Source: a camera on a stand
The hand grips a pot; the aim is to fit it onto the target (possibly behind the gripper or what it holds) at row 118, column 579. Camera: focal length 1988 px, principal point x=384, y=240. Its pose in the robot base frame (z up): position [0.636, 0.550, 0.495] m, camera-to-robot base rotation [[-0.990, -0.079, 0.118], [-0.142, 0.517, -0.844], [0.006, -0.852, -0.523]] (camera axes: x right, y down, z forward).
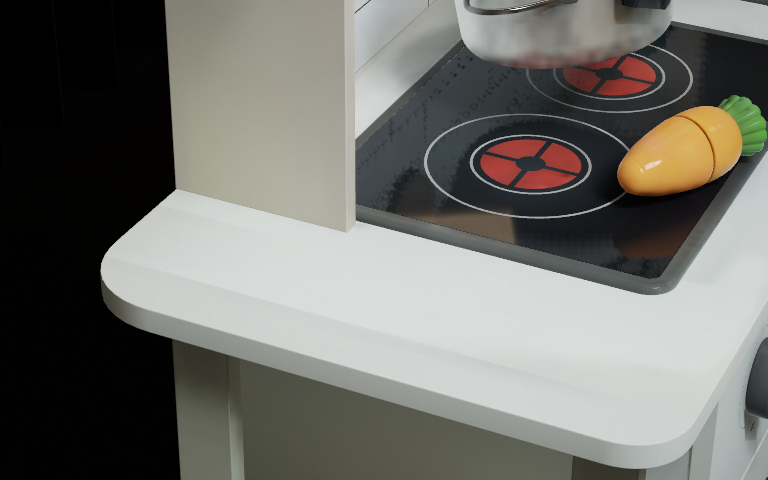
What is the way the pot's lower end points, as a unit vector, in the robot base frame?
[-0.16, 0.14, -0.98]

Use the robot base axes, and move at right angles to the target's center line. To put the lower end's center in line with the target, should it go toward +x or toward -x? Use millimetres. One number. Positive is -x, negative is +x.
+8
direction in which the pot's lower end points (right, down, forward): [0.14, 0.92, 0.38]
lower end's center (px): x=568, y=40
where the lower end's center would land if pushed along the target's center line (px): x=564, y=109

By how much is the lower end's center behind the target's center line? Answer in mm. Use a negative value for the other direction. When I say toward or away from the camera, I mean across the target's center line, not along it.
+10

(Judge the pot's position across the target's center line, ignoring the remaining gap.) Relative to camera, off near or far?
Far

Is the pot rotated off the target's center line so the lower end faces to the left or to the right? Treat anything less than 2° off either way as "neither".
right

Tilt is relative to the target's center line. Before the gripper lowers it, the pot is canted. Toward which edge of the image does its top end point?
Left

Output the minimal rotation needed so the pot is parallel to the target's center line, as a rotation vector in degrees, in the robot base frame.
[-8, -10, 0]
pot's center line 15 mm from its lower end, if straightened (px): x=570, y=13

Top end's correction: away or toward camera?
toward
